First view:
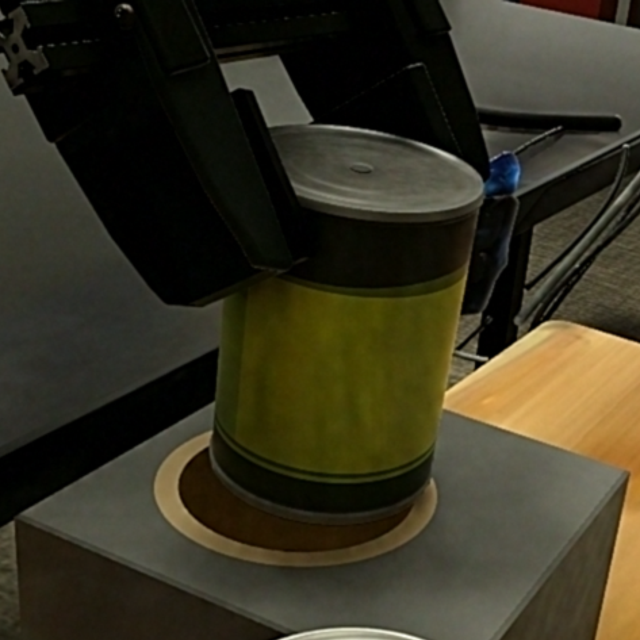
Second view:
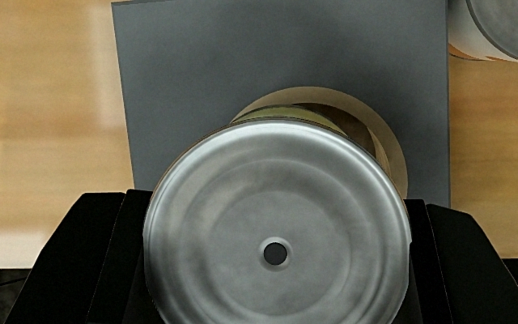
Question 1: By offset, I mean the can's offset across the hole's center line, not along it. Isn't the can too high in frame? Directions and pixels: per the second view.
Yes

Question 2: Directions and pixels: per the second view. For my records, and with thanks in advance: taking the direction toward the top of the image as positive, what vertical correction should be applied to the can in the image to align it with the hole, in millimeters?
-1 mm

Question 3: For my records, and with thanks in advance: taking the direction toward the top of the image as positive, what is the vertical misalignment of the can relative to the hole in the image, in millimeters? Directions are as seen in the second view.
+1 mm

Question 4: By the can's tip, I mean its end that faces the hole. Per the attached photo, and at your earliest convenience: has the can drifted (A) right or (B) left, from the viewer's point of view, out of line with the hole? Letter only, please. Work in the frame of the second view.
B

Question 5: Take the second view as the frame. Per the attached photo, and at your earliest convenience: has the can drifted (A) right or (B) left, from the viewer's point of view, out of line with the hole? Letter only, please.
B

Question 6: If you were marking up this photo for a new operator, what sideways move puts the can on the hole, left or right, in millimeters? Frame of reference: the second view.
Right, 6 mm

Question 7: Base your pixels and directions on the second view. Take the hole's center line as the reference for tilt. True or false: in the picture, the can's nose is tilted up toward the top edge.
False

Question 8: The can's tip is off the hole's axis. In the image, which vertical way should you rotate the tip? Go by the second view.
Up

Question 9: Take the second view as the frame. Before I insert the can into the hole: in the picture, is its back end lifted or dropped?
Lifted
